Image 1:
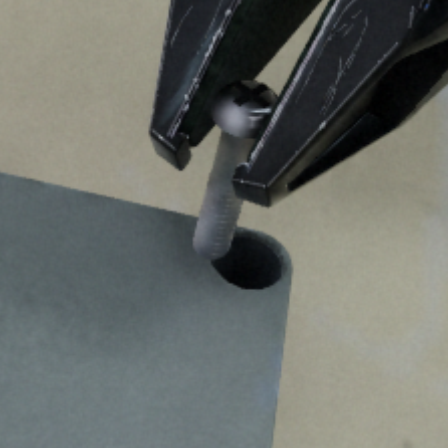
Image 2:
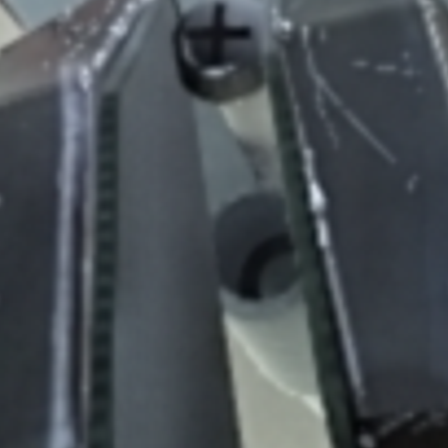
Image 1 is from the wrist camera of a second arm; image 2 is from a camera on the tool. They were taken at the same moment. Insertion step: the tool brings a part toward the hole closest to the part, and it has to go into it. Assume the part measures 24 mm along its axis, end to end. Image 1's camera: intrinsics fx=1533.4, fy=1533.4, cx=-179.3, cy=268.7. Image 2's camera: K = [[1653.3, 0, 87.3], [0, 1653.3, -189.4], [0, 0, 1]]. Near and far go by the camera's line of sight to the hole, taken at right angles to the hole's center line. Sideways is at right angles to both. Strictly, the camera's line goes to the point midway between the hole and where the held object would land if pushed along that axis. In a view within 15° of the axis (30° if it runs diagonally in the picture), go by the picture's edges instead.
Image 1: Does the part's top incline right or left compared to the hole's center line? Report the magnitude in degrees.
3° left

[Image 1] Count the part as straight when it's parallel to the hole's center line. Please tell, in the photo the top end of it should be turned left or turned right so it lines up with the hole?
right

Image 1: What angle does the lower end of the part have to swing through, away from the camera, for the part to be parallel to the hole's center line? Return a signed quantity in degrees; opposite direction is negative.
1

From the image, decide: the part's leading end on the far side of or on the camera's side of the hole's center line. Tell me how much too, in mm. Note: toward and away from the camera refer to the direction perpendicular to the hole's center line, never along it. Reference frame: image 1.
2.5 mm to the camera's side

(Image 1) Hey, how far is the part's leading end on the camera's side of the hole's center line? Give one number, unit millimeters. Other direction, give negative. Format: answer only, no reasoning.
2.5
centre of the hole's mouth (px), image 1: [247, 260]
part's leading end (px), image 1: [209, 249]
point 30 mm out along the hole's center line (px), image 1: [322, 74]
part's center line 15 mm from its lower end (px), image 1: [234, 156]
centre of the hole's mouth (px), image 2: [258, 243]
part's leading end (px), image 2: [286, 175]
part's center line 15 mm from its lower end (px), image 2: [246, 92]
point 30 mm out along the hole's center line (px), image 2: [130, 80]
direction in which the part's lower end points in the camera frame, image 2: [0.27, 0.54, 0.79]
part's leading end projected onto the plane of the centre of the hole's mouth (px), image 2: [294, 186]
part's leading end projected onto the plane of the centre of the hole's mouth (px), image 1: [205, 262]
